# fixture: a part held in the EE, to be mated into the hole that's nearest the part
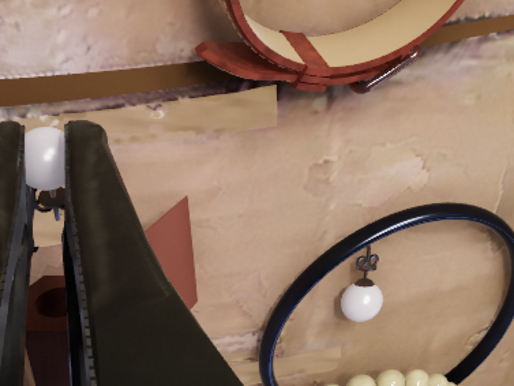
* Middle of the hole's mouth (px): (59, 302)
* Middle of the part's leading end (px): (58, 220)
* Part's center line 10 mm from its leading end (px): (49, 175)

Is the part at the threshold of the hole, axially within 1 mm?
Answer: No
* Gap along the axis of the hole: 15.4 mm
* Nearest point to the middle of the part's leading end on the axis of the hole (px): (43, 227)
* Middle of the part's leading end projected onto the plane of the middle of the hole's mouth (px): (72, 294)

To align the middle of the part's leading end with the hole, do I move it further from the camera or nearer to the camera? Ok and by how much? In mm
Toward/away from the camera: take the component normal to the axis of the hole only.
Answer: Nearer, 1.6 mm

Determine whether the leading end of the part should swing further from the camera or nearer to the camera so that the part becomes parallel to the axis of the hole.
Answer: Nearer

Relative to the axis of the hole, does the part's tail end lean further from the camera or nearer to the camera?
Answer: Nearer
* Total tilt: 15 deg
